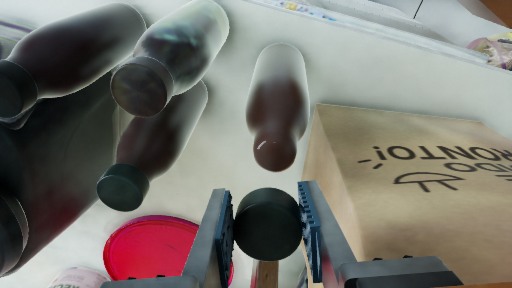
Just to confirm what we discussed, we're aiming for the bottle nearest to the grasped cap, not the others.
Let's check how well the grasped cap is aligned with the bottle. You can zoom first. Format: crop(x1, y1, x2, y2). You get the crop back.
crop(210, 100, 370, 260)
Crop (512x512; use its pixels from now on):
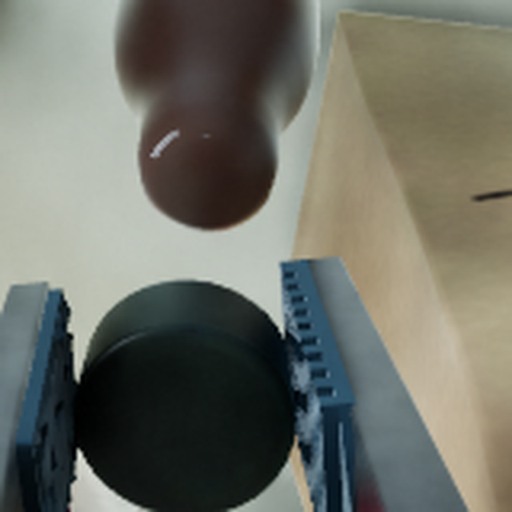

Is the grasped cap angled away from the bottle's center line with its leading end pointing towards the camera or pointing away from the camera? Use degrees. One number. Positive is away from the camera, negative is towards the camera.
11

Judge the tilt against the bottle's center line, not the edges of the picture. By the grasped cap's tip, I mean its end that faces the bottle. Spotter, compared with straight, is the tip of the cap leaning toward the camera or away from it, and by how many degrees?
Away from the camera, 11°

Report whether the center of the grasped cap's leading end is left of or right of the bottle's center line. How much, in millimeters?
1.2 mm left

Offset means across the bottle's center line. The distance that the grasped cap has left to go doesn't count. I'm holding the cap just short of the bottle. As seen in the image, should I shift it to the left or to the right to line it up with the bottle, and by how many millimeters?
To the right, 1.2 mm

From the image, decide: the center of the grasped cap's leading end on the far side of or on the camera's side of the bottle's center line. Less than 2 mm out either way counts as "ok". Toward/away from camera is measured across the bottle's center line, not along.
Far side

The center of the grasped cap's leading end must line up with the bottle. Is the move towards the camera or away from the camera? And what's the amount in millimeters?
4.4 mm towards

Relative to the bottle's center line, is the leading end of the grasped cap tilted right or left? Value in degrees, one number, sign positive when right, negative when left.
1

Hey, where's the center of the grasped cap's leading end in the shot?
[188, 370]

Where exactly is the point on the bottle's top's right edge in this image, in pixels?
[264, 188]

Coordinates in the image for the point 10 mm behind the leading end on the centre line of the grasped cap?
[184, 407]

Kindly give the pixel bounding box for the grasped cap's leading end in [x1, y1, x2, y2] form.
[86, 278, 291, 457]

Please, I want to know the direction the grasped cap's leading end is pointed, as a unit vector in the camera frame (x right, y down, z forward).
[0.09, -0.33, 0.94]

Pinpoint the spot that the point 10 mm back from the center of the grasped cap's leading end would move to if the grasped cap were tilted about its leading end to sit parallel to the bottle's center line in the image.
[185, 418]

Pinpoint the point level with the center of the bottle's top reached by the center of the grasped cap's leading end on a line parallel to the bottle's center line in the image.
[199, 204]
